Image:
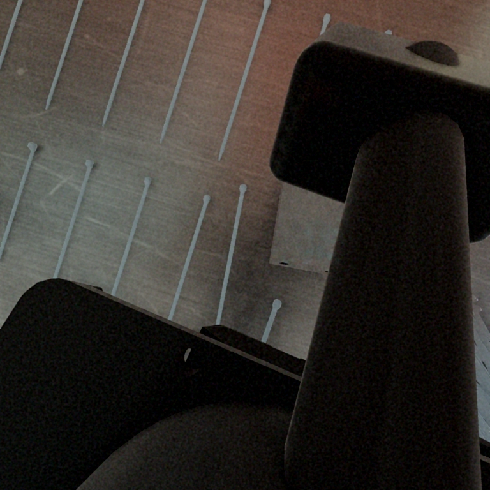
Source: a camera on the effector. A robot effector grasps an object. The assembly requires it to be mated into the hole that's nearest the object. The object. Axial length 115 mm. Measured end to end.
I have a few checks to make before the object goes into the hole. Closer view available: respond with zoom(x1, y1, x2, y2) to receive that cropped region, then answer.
zoom(220, 240, 330, 350)
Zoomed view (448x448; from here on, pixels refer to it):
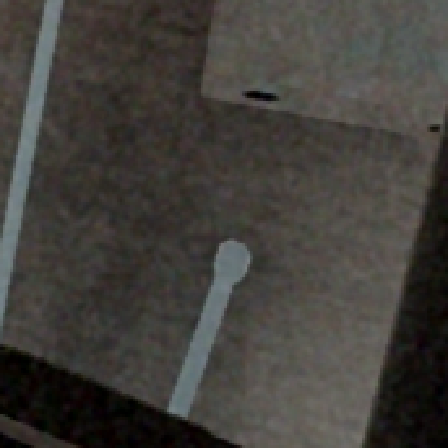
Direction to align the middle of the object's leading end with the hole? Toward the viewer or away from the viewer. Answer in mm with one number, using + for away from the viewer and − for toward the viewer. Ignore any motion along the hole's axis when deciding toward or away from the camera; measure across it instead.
-5.9
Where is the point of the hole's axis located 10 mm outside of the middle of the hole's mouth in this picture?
[250, 165]
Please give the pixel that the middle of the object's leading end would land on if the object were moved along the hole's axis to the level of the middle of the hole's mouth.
[258, 106]
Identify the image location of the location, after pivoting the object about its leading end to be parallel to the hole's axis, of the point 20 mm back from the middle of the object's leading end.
[217, 391]
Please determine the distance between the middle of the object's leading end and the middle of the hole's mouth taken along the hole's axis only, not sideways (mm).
19.9 mm
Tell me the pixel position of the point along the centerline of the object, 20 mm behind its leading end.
[189, 383]
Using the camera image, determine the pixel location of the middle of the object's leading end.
[238, 242]
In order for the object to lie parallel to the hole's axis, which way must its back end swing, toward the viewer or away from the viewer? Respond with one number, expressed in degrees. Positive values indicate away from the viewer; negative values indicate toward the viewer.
4
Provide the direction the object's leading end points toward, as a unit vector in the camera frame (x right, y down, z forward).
[0.37, -0.87, 0.32]
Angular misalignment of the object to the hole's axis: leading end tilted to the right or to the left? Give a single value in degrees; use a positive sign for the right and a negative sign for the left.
11
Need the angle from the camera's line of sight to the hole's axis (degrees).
76 degrees
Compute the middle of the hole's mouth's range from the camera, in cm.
14.6 cm
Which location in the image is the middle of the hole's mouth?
[260, 96]
